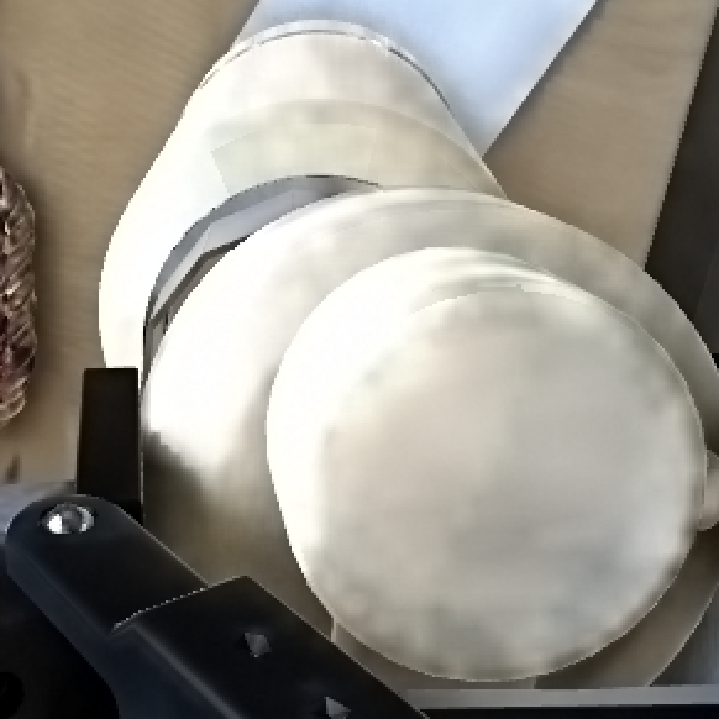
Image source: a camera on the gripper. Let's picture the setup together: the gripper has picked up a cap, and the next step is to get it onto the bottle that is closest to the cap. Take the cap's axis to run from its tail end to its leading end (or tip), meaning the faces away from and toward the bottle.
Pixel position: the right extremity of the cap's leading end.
[666, 418]

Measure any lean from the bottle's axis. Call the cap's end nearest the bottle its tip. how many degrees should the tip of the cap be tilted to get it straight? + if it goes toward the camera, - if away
+5°

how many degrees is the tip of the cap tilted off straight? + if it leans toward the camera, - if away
-5°

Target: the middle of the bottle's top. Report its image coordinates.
[314, 392]

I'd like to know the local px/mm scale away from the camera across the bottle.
5.3

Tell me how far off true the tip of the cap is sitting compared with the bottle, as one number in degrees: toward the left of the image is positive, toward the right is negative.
7°

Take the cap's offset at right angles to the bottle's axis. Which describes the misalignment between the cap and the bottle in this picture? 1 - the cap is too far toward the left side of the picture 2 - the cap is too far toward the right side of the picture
2

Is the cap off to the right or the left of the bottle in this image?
The right

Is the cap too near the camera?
Yes

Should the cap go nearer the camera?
No

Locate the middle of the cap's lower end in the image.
[400, 447]

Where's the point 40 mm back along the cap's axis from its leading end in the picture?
[473, 561]

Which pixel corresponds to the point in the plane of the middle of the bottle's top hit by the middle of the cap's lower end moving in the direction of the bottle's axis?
[379, 327]

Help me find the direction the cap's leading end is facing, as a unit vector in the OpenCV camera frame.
[0.01, -0.22, 0.98]

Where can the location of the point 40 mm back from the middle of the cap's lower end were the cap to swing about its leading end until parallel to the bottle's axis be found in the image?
[426, 596]

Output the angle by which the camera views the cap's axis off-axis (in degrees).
20°

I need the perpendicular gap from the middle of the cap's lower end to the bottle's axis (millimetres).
16.4 mm
